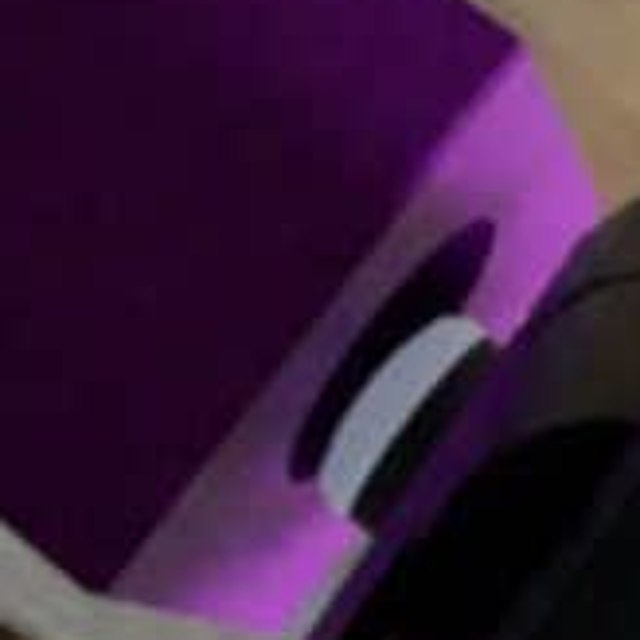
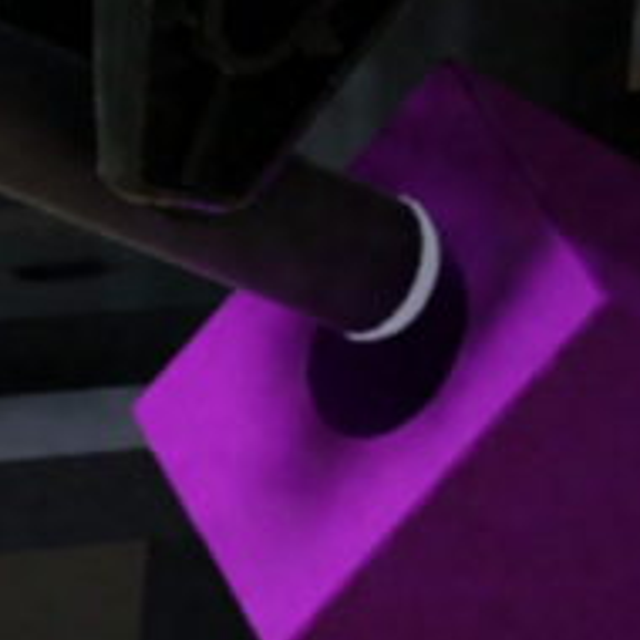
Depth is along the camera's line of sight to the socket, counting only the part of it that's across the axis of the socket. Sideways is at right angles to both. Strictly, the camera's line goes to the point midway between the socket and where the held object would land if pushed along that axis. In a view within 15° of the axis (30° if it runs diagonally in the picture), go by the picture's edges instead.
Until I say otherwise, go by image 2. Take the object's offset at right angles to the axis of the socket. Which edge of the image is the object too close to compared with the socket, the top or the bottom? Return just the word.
top

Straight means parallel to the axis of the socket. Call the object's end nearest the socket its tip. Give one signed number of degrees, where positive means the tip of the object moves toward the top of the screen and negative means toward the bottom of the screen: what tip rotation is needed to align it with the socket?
-4
